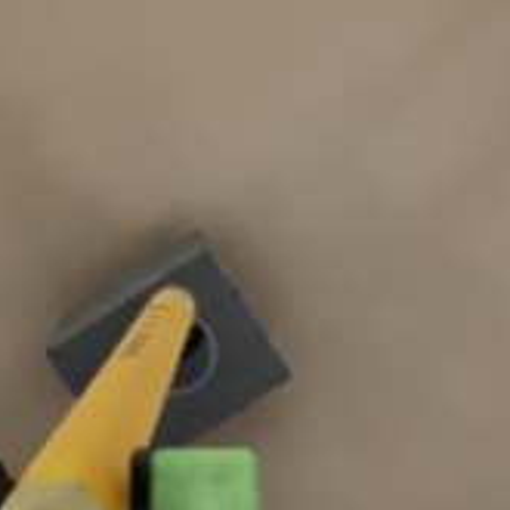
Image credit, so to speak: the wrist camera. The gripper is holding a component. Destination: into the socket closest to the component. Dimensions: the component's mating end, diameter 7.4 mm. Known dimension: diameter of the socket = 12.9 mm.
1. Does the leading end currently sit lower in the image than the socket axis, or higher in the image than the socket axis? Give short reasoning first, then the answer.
Leading end at x=173, y=306, socket at x=173, y=352
Gap along the axis ≈ 5.9 mm
Pushed straight in, it lands at x=173, y=301
Its miss has a component of 51.5 px toward the top of the picture
Scale that way ≈ 5.93 px/mm
Offset = 51.5 / 5.93 = 8.7 mm
Answer: higher
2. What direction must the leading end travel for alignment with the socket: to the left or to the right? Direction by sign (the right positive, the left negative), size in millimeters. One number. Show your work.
Leading end at x=173, y=306, socket at x=173, y=352
Gap along the axis ≈ 5.9 mm
Pushed straight in, it lands at x=173, y=301
Its miss has a component of 0.7 px to the left
Scale that way ≈ 6.01 px/mm
Offset = 0.7 / 6.01 = 0.1 mm
Answer: 0.1
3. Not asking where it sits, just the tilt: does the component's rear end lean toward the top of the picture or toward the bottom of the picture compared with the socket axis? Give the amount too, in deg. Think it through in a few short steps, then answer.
Leading end at x=173, y=306
50 mm back along its center line: x=155, y=340
If it were straight, that would be at x=182, y=364
The difference has a component of 23.6 px toward the top of the picture
At about 7.58 px/mm, that's 23.6 / 7.58 = 3.1 mm
Its rear end leans asin(3.1 / 50) = 4° that way, so its leading end points toward the bottom of the picture
Answer: 4° up
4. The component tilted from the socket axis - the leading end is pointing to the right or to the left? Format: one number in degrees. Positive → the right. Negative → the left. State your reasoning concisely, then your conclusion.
Leading end at x=173, y=306
50 mm back along its center line: x=155, y=340
If it were straight, that would be at x=182, y=364
The difference has a component of 26.4 px to the left
At about 7.69 px/mm, that's 26.4 / 7.69 = 3.4 mm
Its rear end leans asin(3.4 / 50) = 4° that way, so its leading end points to the right
Answer: 4
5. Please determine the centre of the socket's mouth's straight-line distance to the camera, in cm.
25.7 cm
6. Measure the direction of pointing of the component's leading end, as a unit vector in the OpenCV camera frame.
[0.11, -0.03, 0.99]
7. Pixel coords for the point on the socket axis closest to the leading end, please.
x=174, y=359
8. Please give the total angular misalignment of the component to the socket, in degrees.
5
